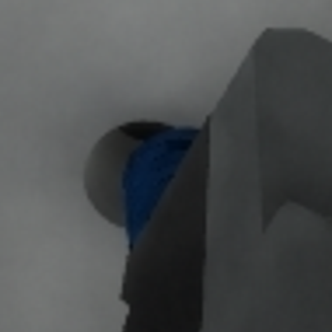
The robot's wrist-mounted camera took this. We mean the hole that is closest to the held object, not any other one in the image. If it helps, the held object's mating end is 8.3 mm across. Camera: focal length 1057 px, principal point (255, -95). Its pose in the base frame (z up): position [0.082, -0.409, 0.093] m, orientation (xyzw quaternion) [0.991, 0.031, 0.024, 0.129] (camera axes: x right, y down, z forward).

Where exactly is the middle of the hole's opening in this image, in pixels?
(145, 178)
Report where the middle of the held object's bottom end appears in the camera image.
(179, 172)
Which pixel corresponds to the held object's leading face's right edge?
(237, 172)
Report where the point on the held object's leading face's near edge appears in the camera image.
(185, 122)
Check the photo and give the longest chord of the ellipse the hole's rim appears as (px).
121 px
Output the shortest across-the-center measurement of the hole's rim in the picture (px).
108 px
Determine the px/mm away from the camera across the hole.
12.1
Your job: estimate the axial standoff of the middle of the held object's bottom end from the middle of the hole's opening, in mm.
2 mm
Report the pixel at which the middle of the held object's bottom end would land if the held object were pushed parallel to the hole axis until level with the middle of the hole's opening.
(180, 156)
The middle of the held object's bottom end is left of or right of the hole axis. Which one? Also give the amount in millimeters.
right, 2 mm
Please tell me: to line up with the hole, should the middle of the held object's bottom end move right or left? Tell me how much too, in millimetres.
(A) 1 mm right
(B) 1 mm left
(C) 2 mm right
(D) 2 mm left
D
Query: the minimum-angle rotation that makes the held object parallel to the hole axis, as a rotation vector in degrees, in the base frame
[-7, -7, 0]
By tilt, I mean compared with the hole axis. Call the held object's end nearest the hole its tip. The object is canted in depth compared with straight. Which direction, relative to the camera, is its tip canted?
Toward the camera
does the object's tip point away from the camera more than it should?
no
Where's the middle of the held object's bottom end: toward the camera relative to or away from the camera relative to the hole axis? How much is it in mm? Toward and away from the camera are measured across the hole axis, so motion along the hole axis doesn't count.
toward, 2 mm
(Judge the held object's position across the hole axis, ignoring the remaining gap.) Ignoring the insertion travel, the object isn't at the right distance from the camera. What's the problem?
It's too close to the camera.
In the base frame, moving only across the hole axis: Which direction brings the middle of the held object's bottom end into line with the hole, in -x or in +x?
-x
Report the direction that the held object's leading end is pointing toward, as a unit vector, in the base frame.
[-0.13, 0.12, -0.98]
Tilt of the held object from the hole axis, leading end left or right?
left
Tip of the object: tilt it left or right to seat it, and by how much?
Right by 8°
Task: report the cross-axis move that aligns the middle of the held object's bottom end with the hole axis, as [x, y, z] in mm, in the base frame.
[-2.5, -1.9, 0.0]
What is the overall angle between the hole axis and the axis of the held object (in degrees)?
10°
